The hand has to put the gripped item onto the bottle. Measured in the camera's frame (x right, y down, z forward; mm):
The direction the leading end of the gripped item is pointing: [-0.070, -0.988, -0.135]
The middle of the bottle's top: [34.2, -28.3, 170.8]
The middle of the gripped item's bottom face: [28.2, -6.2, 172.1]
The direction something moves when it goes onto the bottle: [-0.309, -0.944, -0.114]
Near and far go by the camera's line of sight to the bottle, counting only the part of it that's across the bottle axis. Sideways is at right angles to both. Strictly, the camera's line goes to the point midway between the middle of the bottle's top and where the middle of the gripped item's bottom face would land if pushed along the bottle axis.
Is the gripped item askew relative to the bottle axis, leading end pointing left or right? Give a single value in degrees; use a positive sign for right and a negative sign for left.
14
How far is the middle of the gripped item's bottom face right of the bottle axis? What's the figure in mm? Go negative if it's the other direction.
-12
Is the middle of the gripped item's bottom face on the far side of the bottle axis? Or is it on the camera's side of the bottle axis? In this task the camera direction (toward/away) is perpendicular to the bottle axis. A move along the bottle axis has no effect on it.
camera's side
